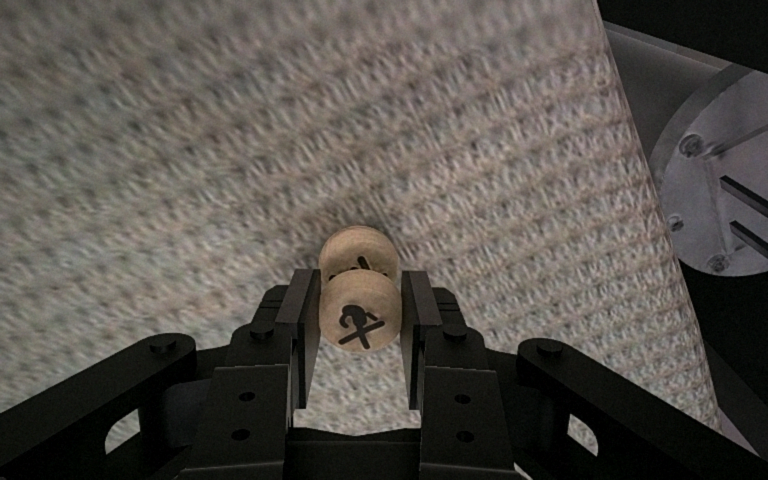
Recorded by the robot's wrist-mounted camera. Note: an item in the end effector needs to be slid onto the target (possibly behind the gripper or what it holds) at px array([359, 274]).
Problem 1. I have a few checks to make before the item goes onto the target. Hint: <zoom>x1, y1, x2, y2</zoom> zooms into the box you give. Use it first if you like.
<zoom>290, 210, 450, 370</zoom>
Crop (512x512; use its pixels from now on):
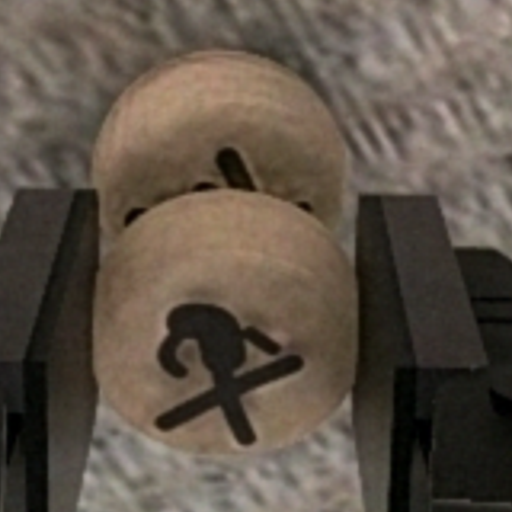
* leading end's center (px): (227, 287)
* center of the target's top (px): (223, 207)
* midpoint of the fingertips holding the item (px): (226, 322)
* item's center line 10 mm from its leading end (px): (225, 358)
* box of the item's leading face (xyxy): [98, 183, 355, 383]
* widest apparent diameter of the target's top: 246 px
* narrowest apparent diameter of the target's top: 205 px
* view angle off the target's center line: 33°
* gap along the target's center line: 8.3 mm
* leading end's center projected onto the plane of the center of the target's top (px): (222, 237)
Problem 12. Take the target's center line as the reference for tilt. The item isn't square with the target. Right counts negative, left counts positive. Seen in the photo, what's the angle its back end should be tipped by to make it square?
-5°
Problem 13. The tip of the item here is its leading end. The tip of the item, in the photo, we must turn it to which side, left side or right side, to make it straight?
left
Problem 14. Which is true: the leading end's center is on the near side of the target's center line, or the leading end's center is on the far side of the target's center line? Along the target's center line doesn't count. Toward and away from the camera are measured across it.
far side
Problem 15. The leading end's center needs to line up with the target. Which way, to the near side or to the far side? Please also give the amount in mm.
near side, 3.4 mm
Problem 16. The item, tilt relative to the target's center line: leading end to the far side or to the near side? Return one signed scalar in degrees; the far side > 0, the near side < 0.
-3
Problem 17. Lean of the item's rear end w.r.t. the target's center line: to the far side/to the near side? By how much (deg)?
far side, 3°
